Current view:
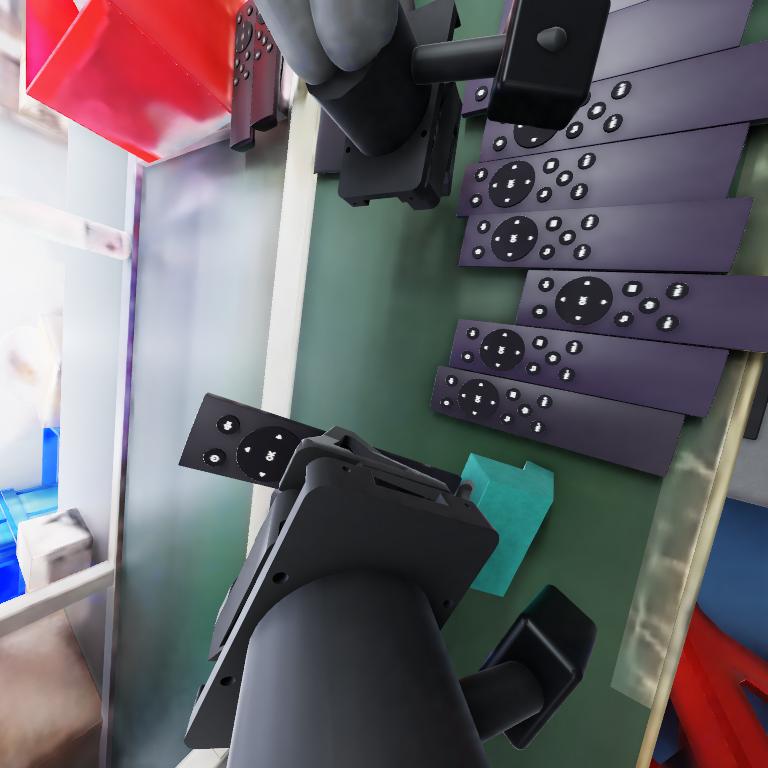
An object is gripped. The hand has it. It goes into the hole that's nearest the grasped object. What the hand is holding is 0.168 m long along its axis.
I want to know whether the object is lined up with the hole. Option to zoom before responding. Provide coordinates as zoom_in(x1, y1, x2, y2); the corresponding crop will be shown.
zoom_in(240, 370, 520, 650)
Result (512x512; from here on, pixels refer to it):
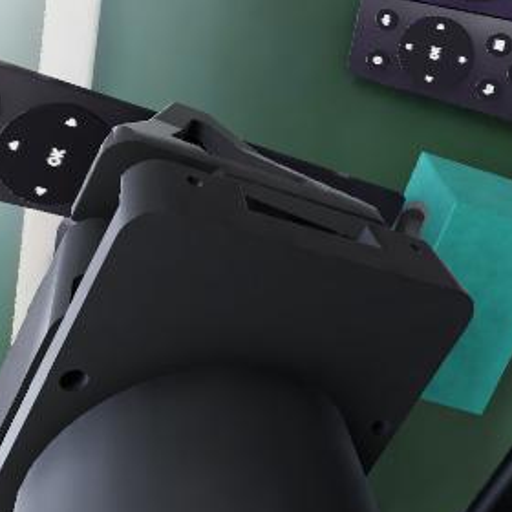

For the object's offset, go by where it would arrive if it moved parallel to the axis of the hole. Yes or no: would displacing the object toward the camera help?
Yes

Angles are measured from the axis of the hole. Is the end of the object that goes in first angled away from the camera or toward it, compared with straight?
away

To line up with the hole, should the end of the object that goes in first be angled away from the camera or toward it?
toward

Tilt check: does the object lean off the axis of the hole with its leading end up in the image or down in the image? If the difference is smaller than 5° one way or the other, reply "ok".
ok
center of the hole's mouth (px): [396, 255]
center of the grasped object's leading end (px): [372, 232]
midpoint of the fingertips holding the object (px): [161, 165]
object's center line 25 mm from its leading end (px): [321, 218]
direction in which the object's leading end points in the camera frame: [0.86, 0.37, 0.35]
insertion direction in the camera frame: [0.95, 0.31, 0.08]
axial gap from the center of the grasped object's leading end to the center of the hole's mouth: 9 mm
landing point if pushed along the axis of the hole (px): [394, 239]
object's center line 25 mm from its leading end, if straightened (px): [314, 215]
